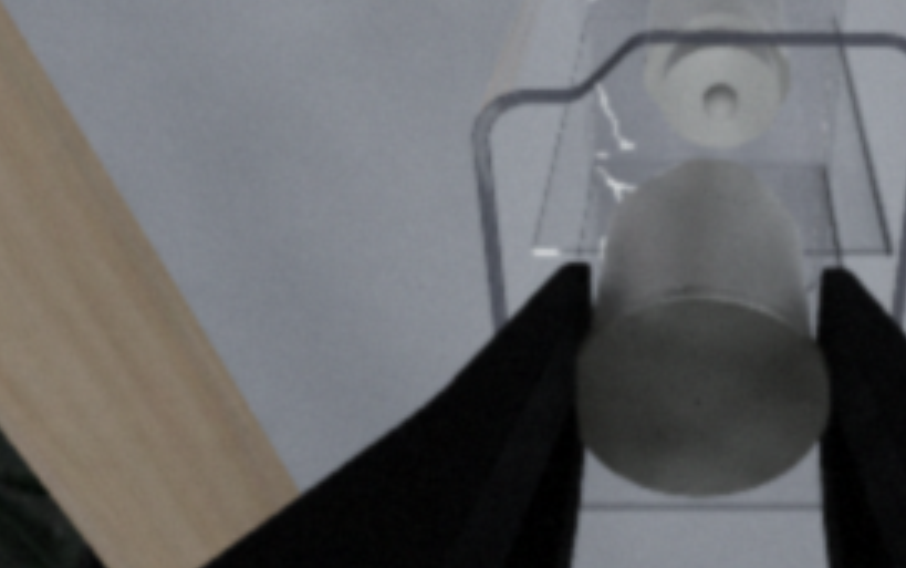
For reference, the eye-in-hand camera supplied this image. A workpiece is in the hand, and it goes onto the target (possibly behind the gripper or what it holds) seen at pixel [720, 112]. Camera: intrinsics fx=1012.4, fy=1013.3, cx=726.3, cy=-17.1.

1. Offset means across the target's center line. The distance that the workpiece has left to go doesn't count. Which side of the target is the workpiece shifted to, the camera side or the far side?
The camera side, 3.3 mm.

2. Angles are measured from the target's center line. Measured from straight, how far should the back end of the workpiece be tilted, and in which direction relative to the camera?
4°, away from the camera

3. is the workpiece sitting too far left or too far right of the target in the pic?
too far left
